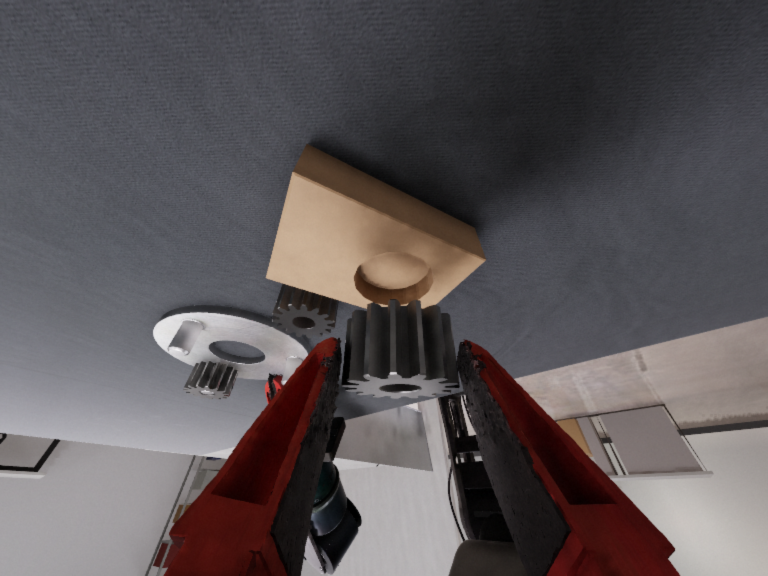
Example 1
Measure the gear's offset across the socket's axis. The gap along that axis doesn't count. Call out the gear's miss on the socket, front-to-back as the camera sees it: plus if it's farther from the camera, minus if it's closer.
-14.9 mm
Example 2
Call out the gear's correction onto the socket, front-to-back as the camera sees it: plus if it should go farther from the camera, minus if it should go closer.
+14.9 mm
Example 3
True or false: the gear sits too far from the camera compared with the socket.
False
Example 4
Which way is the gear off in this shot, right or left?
It's off to the right.
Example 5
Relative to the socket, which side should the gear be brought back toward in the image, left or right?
Left
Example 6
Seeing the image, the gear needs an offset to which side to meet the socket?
The left
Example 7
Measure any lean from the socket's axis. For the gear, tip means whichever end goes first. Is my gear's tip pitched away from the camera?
No.
